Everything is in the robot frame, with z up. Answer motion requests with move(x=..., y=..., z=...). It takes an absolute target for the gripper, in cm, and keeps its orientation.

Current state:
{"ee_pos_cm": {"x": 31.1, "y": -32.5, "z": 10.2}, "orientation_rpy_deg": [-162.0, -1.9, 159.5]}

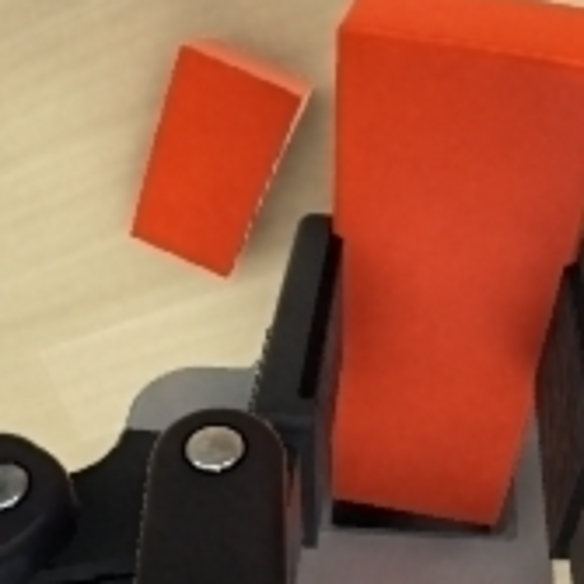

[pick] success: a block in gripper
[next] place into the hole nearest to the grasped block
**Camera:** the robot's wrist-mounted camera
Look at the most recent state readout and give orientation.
[-162.0, -1.9, 159.5]

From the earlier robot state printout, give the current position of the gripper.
{"x": 31.1, "y": -32.5, "z": 10.2}
